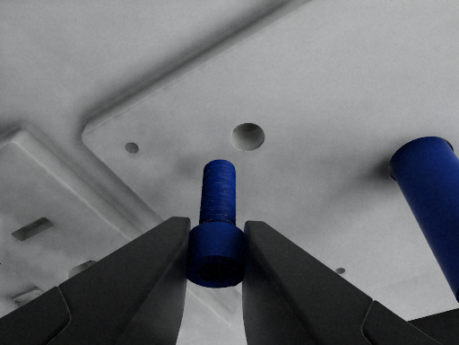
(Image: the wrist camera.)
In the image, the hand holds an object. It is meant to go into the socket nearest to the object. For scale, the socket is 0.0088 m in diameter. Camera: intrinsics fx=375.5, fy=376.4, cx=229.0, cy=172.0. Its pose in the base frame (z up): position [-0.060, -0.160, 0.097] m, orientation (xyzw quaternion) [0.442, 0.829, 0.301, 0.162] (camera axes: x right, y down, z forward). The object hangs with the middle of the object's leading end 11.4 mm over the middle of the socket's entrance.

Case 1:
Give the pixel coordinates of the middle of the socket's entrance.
(247, 137)
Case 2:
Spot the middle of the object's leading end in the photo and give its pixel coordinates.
(219, 171)
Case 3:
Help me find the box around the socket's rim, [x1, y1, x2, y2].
[231, 123, 264, 151]
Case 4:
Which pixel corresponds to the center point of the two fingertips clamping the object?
(222, 233)
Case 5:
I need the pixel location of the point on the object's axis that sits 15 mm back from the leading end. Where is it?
(217, 219)
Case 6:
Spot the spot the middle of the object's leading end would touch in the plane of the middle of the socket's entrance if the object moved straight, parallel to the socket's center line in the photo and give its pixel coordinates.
(220, 143)
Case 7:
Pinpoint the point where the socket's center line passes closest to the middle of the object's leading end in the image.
(249, 164)
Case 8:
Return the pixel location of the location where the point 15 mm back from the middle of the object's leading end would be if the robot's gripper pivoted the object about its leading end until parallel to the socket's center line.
(218, 215)
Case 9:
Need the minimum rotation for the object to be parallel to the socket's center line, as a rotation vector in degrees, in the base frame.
[2, -4, 0]
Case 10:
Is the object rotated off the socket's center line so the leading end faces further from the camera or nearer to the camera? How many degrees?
5° nearer
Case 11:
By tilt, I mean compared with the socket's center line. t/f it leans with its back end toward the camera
false
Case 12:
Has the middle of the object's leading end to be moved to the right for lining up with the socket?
yes
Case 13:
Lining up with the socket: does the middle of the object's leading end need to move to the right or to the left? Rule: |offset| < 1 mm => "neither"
right
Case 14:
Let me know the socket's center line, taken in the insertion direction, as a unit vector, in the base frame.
[0.00, 0.00, -1.00]
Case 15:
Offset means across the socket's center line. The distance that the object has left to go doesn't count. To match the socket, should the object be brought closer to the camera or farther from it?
Closer
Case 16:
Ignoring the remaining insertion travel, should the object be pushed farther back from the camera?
No.
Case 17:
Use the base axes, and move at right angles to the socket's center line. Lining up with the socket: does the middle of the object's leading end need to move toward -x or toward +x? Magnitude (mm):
5.8 mm -x
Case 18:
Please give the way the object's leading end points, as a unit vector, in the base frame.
[-0.08, -0.04, -1.00]
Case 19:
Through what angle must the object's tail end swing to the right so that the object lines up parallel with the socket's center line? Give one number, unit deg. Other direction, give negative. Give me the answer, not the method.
1
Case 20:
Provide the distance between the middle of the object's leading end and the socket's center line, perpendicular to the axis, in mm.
7.5
